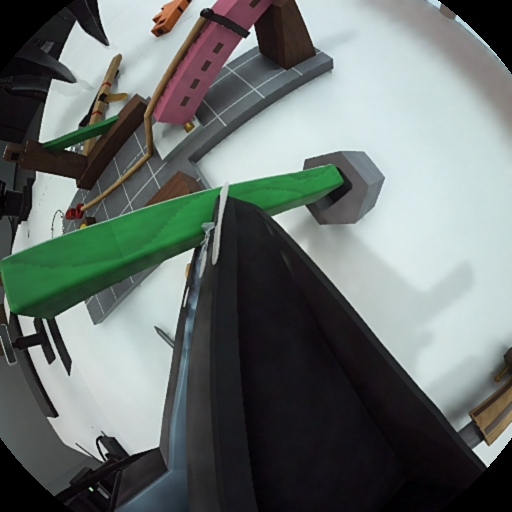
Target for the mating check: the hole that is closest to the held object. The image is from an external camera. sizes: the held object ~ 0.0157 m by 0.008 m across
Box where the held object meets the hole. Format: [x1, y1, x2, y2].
[240, 90, 400, 250]
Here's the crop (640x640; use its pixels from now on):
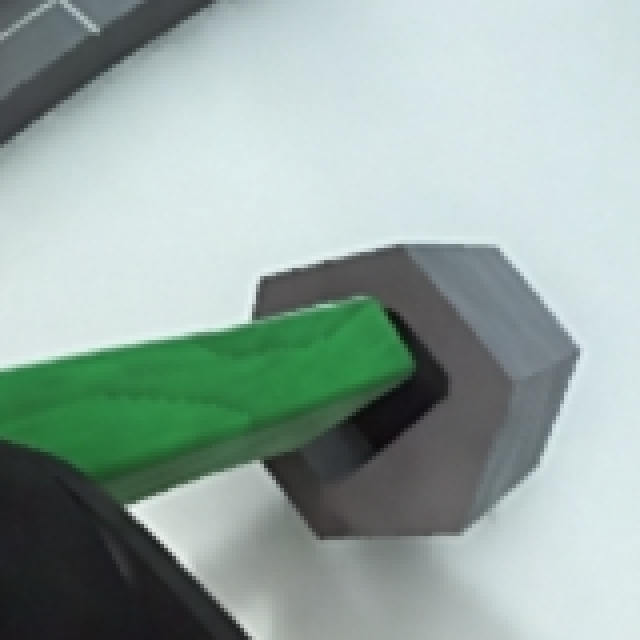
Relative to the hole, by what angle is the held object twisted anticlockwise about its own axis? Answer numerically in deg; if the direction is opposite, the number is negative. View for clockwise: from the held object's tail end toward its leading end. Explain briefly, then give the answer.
Across its leading end, its midline runs from (311, 336) to (356, 412)
Matched to the hole, that would run from (306, 339) to (361, 409)
So it's rolled about 8° clockwise
So: -8
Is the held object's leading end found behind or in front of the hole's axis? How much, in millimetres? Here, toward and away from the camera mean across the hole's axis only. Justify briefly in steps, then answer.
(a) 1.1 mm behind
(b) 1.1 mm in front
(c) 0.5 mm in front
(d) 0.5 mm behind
Leading end at (334, 374), hole at (359, 400)
Gap along the axis ≈ 5.1 mm
Pushed straight in, it lands at (357, 367)
Its miss has a component of 9.8 px toward the viewer
Scale that way ≈ 9.28 px/mm
Offset = 9.8 / 9.28 = 1.1 mm
So: b
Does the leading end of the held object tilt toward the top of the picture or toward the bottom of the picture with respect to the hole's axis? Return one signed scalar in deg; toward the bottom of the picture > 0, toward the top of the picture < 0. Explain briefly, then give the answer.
Leading end at (334, 374)
30 mm back along its center line: (111, 432)
If it were straight, that would be at (119, 441)
The difference has a component of 11.2 px toward the top of the picture
At about 15.85 px/mm, that's 11.2 / 15.85 = 0.7 mm
Its tail end leans asin(0.7 / 30) = 1° that way, so its leading end points toward the bottom of the picture
So: +1
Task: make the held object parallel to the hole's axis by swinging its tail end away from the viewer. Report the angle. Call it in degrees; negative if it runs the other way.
-1
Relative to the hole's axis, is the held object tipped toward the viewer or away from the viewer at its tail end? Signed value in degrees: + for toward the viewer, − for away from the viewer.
-1
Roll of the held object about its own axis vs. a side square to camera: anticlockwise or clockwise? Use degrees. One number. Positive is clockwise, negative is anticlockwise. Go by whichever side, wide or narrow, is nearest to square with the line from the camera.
-18
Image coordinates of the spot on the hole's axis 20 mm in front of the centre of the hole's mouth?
(250, 441)
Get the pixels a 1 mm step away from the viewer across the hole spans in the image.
9.2
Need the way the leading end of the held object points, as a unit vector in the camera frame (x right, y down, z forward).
[0.70, -0.37, 0.61]
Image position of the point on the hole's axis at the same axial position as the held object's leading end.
(335, 409)
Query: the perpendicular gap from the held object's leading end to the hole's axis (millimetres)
3.2 mm
